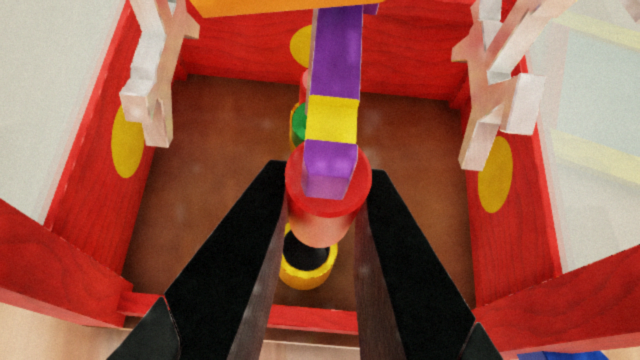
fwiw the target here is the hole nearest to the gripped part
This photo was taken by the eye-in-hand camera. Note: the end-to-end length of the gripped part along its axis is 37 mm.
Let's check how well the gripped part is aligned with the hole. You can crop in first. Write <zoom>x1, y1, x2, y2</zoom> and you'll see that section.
<zoom>210, 140, 420, 350</zoom>
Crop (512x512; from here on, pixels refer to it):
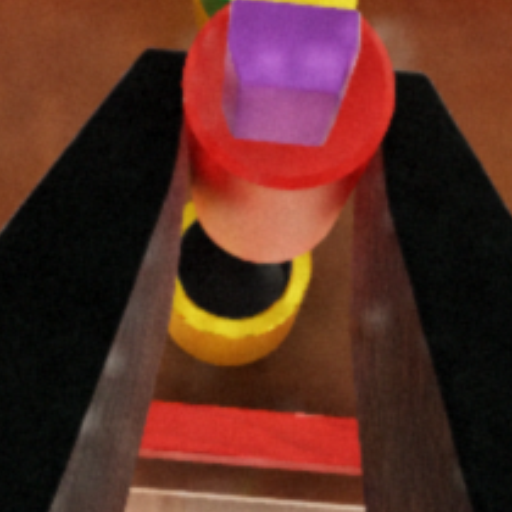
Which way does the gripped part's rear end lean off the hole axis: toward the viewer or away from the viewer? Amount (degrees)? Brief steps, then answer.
Leading end at [266, 189]
10 mm back along its center line: [272, 164]
If it were straight, that would be at [275, 149]
The difference has a component of 14.7 px toward the viewer
At about 10.86 px/mm, that's 14.7 / 10.86 = 1.4 mm
Its rear end leans asin(1.4 / 10) = 8° that way, so its leading end points away from the viewer
=> toward, 8°
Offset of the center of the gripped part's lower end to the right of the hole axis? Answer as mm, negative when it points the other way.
2.1
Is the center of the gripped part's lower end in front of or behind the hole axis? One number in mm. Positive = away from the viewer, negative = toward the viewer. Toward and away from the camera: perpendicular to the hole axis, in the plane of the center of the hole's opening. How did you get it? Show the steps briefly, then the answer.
Leading end at [266, 189], hole at [234, 260]
Gap along the axis ≈ 38.7 mm
Pushed straight in, it lands at [244, 295]
Its miss has a component of 32.5 px toward the viewer
Scale that way ≈ 7.63 px/mm
Offset = 32.5 / 7.63 = 4.3 mm
=> -4.3
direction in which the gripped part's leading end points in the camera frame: [-0.05, 0.30, 0.95]
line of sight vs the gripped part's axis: 13°
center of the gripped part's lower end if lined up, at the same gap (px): [252, 144]
